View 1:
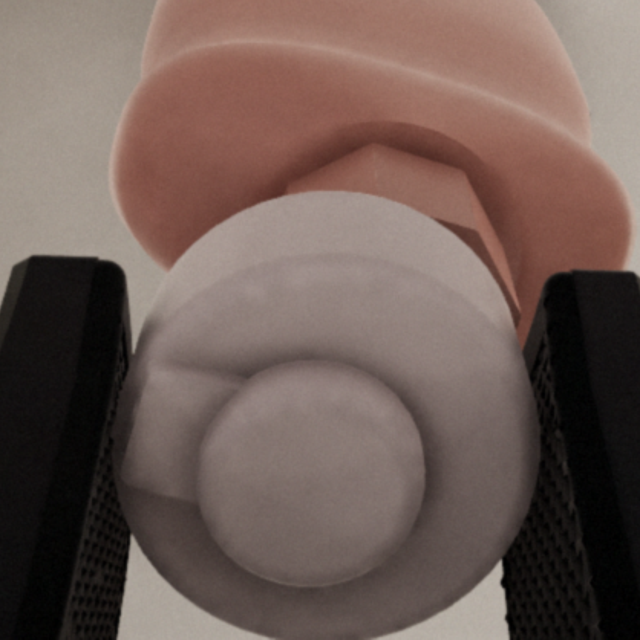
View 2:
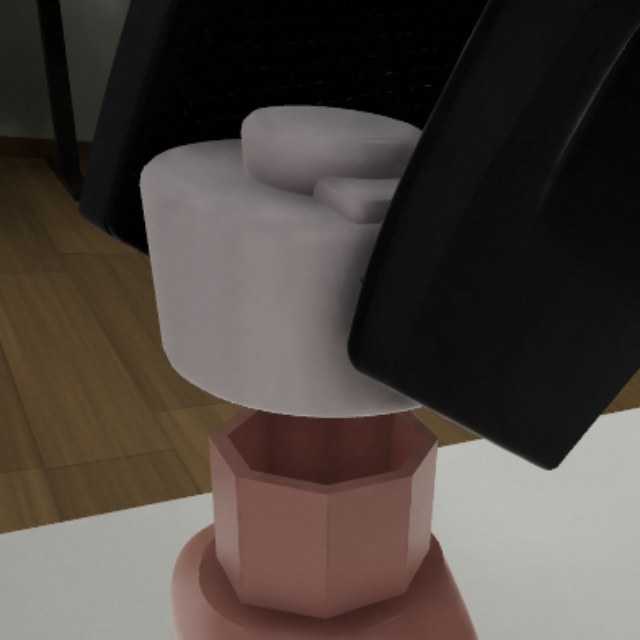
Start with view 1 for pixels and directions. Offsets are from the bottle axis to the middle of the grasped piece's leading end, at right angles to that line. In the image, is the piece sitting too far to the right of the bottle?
No
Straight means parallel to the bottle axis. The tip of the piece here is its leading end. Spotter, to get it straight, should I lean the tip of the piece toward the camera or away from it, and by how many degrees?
Toward the camera, 3.1°
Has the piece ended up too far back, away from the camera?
No
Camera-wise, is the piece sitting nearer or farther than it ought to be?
nearer
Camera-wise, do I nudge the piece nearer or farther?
farther
